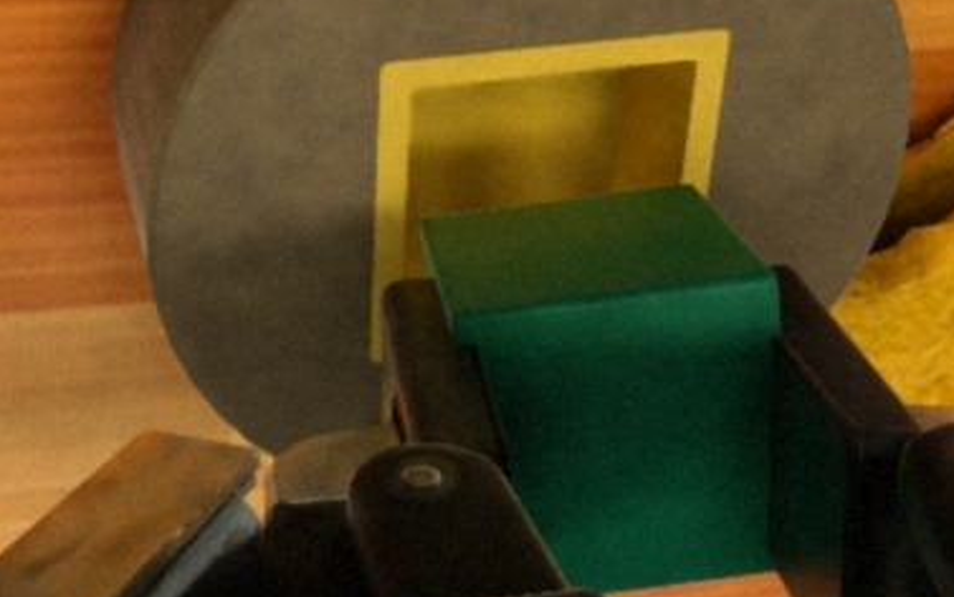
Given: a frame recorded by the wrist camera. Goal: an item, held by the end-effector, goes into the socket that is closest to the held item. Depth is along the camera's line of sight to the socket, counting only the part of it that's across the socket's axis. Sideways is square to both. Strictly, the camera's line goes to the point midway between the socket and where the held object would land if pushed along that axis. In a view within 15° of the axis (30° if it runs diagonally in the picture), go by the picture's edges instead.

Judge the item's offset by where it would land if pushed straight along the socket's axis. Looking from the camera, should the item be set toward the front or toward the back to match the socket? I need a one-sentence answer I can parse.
It should be set toward the front.
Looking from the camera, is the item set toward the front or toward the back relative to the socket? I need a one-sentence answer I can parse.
It is set toward the back.
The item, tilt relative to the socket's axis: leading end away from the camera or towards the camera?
away
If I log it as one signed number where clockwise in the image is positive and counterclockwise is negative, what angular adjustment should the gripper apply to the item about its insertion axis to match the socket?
5°
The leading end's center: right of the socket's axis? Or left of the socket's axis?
left
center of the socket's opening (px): [545, 200]
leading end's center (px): [568, 328]
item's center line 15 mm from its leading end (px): [596, 384]
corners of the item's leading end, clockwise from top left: [418, 216], [693, 180], [712, 436], [446, 471]
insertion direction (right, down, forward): [-0.22, -0.47, 0.85]
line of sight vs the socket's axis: 39°
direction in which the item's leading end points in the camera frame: [-0.04, -0.21, 0.98]
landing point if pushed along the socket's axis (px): [537, 275]
